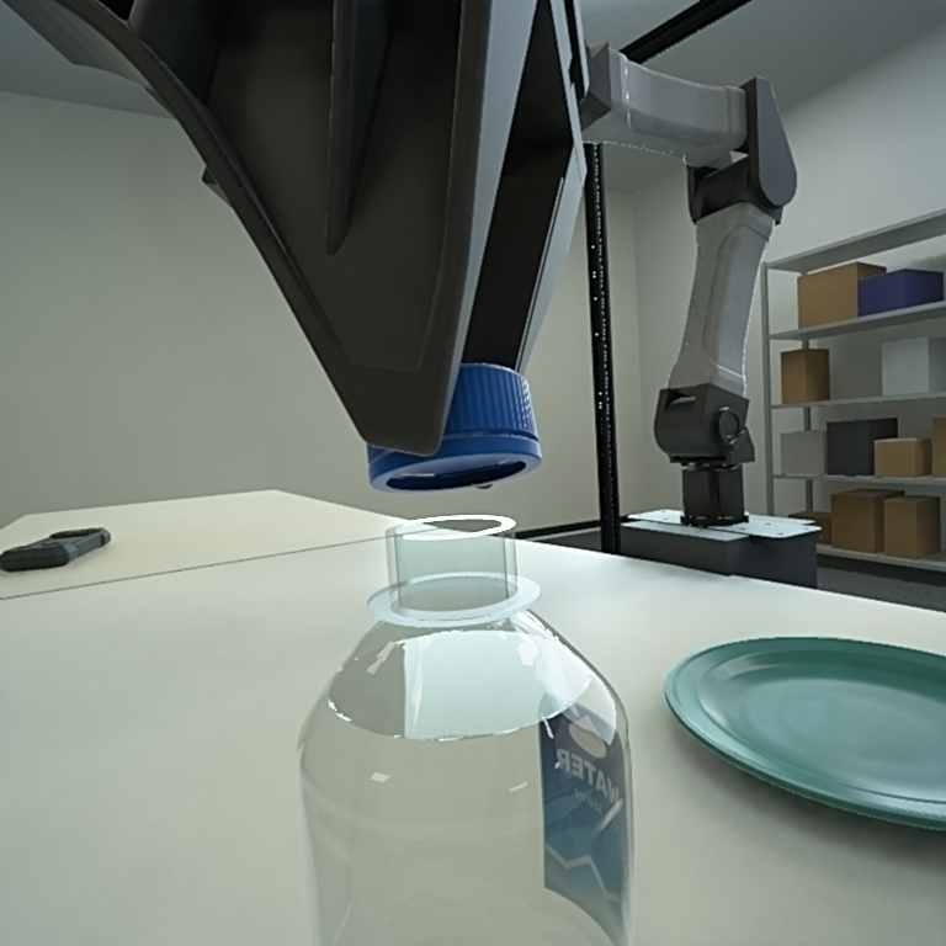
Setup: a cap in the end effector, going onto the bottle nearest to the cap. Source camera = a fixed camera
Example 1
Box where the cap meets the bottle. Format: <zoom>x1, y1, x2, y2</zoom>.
<zoom>290, 340, 600, 650</zoom>
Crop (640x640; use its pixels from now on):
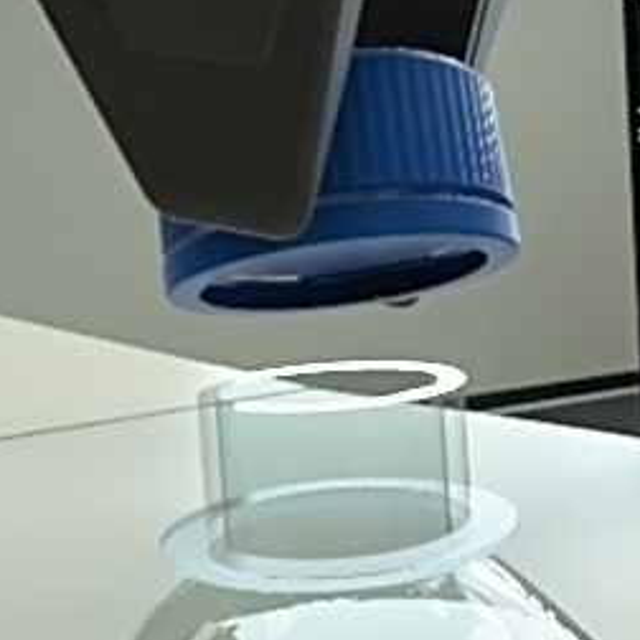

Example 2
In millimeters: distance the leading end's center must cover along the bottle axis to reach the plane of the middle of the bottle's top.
10 mm

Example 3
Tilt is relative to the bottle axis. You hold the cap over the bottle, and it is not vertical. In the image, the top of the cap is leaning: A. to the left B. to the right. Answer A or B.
A

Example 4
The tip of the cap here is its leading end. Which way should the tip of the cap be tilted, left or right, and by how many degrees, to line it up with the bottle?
Left, 4 degrees

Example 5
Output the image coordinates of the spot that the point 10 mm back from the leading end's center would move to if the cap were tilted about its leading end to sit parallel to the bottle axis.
(337, 162)

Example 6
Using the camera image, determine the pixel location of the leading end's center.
(344, 280)

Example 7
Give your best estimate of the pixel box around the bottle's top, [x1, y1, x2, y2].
[196, 364, 464, 408]

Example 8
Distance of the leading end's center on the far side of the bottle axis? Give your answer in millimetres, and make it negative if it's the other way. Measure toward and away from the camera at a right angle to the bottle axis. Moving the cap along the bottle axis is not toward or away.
-5

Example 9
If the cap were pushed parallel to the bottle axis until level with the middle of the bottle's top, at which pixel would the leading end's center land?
(351, 392)

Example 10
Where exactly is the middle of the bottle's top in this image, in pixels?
(331, 384)

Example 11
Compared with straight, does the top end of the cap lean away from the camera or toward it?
away

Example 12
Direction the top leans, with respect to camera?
Away from the camera.

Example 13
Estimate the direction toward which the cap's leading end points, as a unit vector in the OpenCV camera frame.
[0.14, 0.97, -0.19]

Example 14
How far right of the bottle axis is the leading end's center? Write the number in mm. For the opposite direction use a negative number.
2

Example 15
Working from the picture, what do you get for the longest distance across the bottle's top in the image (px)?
268

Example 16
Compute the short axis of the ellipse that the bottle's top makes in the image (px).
42

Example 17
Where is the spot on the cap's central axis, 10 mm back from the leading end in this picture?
(329, 167)
